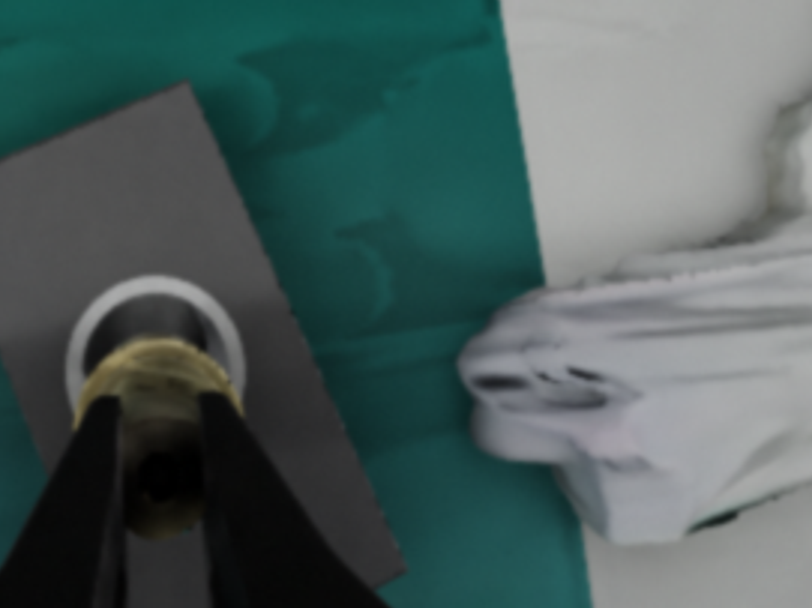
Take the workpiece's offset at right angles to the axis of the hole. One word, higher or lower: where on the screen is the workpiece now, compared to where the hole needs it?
lower

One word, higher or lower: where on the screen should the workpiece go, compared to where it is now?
higher

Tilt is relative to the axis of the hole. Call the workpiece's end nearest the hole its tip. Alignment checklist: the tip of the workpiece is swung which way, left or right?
right

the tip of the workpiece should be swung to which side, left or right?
left

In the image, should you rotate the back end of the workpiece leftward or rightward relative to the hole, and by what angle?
Rightward, 5.1°
